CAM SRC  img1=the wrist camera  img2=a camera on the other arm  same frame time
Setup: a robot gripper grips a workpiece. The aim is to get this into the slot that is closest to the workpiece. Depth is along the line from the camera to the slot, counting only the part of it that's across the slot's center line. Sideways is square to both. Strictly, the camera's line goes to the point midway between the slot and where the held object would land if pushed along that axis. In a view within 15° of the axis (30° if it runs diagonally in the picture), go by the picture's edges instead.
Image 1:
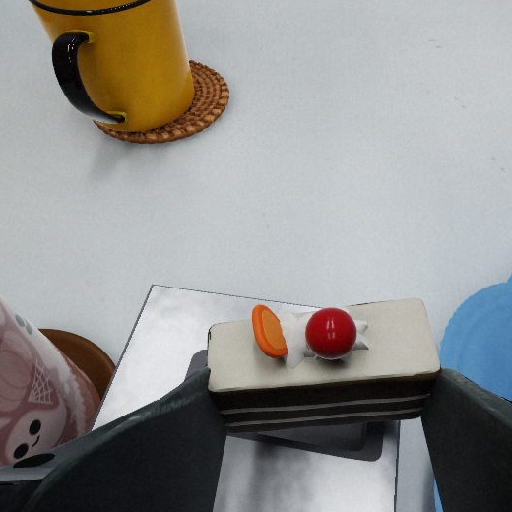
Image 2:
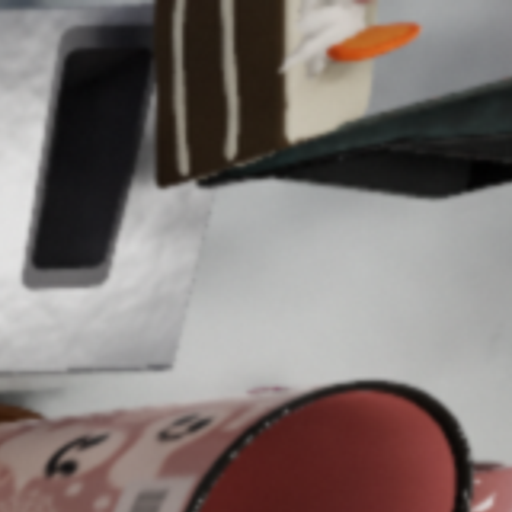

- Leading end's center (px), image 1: (321, 392)
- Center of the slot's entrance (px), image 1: (282, 400)
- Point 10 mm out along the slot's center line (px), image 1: (281, 391)
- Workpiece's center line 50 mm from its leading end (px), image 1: (321, 315)
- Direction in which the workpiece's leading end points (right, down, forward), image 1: [-0.01, 0.59, 0.81]
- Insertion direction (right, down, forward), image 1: [-0.03, 0.55, 0.84]
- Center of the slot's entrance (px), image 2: (88, 161)
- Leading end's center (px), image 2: (190, 70)
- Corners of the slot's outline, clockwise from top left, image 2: (66, 49), (155, 45), (108, 267), (25, 270)
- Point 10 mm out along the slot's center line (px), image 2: (119, 148)
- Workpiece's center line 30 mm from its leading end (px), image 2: (312, 12)
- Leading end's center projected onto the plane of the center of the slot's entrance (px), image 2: (107, 111)
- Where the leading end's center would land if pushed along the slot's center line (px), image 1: (320, 413)
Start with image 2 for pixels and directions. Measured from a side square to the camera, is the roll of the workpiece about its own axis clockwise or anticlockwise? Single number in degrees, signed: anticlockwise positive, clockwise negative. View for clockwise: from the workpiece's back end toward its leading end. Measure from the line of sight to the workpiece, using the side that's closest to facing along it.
-8
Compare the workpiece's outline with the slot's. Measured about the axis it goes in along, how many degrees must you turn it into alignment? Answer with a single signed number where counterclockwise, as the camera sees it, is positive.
-14 degrees
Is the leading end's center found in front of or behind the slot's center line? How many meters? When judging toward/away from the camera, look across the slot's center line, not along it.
Behind, 0.0086 m
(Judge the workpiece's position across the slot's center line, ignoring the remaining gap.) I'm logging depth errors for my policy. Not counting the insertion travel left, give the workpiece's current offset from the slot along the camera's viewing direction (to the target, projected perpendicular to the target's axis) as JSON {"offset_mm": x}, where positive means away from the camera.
{"offset_mm": 8.6}
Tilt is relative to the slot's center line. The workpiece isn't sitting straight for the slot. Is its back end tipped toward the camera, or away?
Toward
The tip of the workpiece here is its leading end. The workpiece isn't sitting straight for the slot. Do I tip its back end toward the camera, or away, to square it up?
Away
